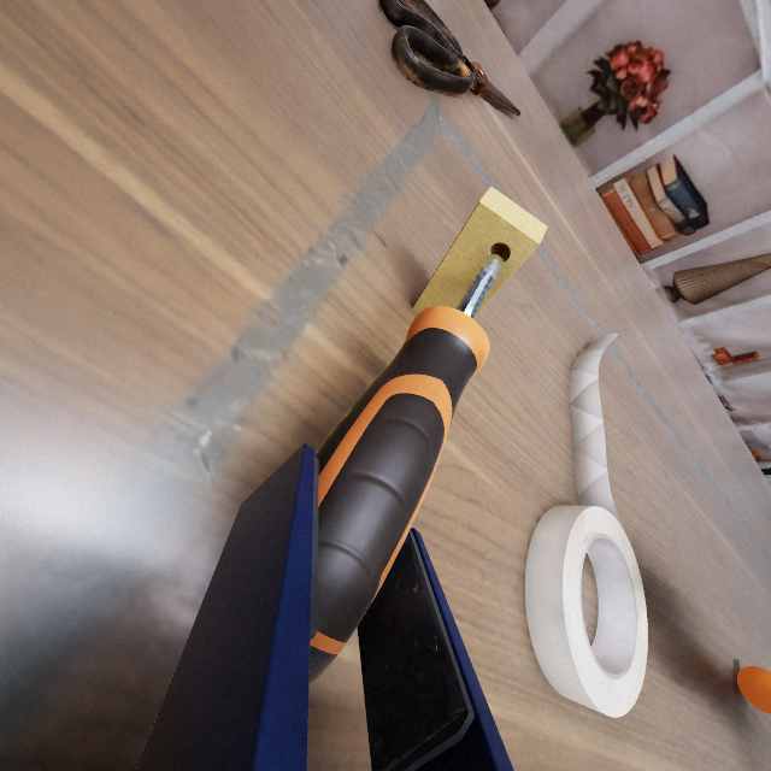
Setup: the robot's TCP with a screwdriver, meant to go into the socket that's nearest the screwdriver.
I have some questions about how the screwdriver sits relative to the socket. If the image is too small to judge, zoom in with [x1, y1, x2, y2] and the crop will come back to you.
[430, 210, 560, 340]
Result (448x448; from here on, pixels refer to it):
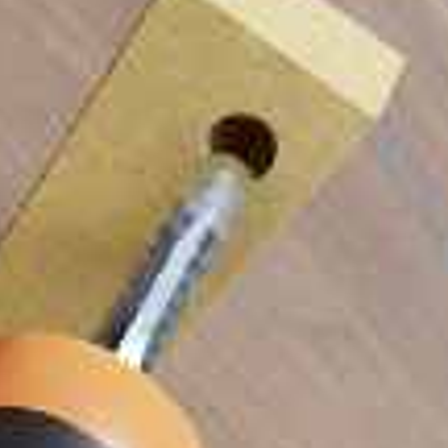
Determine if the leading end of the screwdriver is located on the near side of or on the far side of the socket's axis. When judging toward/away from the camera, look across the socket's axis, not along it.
far side
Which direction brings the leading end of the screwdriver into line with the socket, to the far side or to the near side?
near side
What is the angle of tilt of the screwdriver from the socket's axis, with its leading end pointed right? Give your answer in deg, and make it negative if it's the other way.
0.1
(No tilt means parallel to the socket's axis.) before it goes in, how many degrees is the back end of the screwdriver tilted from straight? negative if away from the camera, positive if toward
-8.8°
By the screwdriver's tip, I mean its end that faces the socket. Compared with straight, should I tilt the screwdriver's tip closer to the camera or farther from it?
Farther from the camera.
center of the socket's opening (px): x=239, y=149
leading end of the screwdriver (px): x=222, y=180
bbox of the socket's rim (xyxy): [203, 113, 277, 183]
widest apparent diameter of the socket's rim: 74 px
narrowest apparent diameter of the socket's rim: 70 px
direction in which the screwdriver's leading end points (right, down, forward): [0.49, -0.75, 0.44]
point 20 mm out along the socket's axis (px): x=196, y=223
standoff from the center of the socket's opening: 5 mm
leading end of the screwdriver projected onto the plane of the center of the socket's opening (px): x=232, y=161
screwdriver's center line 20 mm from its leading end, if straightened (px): x=177, y=257
